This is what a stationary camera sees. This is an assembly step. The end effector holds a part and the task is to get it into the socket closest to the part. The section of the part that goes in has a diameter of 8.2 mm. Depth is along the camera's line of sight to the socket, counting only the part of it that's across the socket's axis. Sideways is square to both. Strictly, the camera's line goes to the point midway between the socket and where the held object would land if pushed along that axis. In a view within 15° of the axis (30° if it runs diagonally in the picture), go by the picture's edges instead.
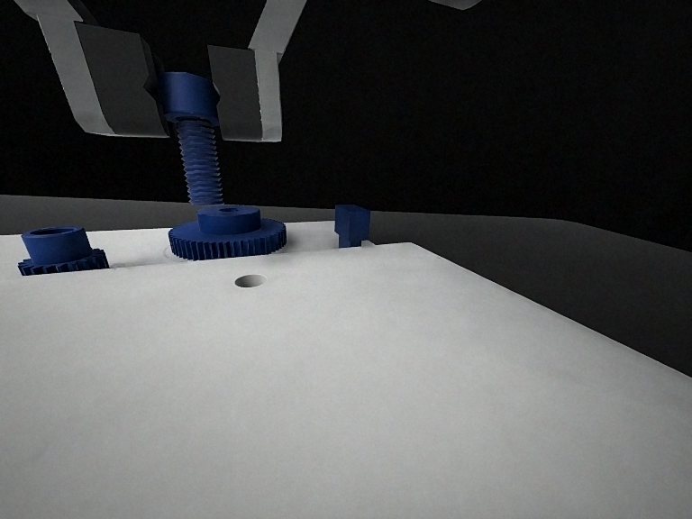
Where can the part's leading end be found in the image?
(207, 204)

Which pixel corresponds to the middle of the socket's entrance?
(251, 280)

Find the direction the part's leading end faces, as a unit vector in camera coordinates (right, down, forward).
[0.02, 0.97, 0.25]

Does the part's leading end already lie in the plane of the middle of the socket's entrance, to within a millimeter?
no

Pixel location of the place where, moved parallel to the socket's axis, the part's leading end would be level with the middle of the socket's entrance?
(219, 280)

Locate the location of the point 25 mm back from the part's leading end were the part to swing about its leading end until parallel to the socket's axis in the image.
(190, 96)

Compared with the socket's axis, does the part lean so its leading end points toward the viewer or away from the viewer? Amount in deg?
toward, 7 deg

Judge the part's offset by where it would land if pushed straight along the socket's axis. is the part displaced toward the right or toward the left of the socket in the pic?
toward the left

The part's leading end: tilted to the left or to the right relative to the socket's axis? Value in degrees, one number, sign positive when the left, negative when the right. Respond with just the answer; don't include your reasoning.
0

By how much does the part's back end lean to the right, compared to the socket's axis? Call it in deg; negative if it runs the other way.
0
